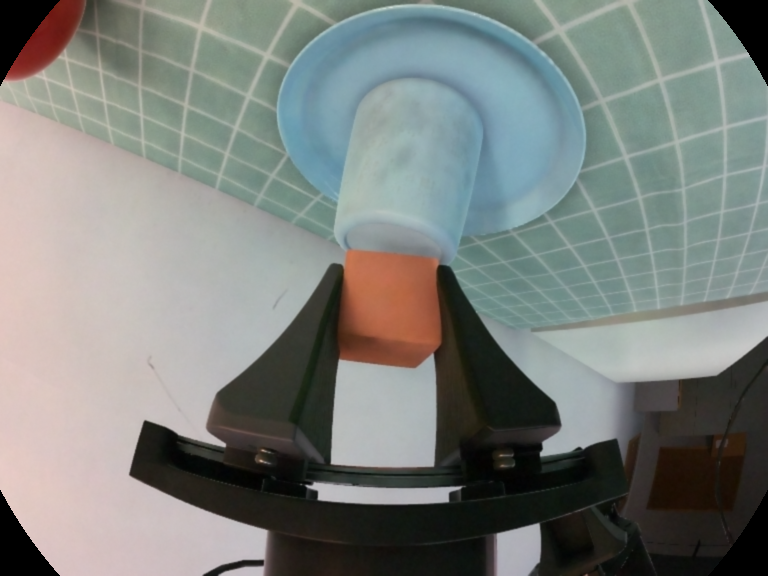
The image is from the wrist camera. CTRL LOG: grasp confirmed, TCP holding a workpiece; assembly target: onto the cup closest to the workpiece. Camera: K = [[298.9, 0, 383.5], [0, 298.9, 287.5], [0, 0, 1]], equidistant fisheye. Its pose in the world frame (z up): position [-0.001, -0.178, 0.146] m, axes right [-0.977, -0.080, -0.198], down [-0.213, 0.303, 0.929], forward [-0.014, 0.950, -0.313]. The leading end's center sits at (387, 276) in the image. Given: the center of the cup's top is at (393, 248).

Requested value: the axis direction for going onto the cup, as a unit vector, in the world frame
[0.00, 0.00, -1.00]

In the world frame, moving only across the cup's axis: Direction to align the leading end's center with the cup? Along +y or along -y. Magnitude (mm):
4 mm +y

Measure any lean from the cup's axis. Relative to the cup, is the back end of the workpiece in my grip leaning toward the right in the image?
Yes

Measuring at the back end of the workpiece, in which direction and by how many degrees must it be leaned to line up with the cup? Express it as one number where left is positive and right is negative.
+8°

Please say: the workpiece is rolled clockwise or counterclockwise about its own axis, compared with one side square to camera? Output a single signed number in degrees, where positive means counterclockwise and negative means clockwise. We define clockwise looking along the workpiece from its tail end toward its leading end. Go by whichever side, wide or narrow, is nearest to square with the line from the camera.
-7

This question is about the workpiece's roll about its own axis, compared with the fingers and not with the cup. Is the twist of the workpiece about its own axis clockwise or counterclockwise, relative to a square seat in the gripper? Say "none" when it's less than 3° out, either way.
Clockwise

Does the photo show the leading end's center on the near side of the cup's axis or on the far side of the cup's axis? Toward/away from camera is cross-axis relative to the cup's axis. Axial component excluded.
Near side

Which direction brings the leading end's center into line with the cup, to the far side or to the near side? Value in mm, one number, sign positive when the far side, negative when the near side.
4

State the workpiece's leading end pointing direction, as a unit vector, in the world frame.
[0.14, 0.18, -0.97]

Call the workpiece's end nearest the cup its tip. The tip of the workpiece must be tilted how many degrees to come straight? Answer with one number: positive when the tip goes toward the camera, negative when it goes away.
+10°

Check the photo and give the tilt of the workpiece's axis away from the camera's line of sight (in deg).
60

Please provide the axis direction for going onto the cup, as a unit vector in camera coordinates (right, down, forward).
[0.20, -0.93, 0.31]

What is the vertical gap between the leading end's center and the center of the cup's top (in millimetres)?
15

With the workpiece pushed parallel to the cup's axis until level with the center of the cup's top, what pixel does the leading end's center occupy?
(393, 244)

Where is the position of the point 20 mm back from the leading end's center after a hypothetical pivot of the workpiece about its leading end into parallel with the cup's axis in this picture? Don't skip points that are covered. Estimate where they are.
(377, 322)

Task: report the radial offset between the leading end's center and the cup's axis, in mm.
4
